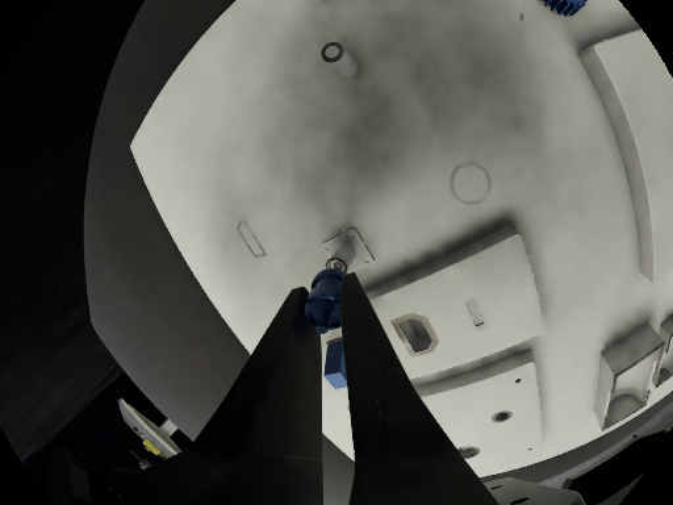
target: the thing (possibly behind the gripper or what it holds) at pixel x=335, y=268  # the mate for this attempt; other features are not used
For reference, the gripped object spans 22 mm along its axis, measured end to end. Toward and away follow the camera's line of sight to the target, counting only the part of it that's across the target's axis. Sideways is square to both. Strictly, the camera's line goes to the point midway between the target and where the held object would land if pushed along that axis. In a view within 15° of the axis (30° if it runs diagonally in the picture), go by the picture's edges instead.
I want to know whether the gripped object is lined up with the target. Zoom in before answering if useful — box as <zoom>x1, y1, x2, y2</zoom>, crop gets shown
<zoom>260, 230, 400, 370</zoom>
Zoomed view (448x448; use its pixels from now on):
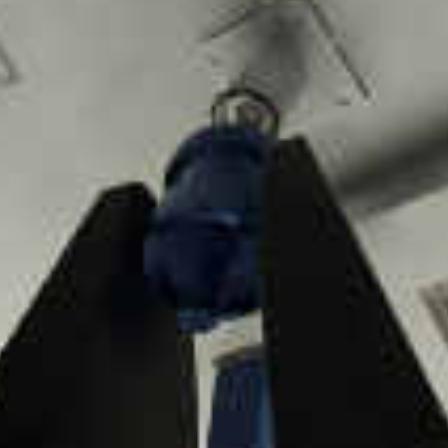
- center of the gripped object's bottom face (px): [236, 181]
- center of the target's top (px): [243, 123]
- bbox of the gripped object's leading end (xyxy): [168, 121, 304, 237]
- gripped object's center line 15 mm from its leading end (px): [211, 267]
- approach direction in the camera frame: [0.31, -0.35, 0.88]
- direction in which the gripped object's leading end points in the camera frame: [0.14, -0.41, 0.90]
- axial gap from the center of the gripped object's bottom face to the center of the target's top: 9.8 mm
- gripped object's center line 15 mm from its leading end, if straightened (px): [182, 258]
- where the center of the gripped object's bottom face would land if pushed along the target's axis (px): [263, 142]
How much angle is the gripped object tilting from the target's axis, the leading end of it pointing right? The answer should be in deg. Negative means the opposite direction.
-10
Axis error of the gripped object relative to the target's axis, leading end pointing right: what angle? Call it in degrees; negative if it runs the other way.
-10
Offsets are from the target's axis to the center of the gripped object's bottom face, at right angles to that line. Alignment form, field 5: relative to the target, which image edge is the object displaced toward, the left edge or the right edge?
Right edge
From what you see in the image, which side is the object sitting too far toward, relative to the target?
The right
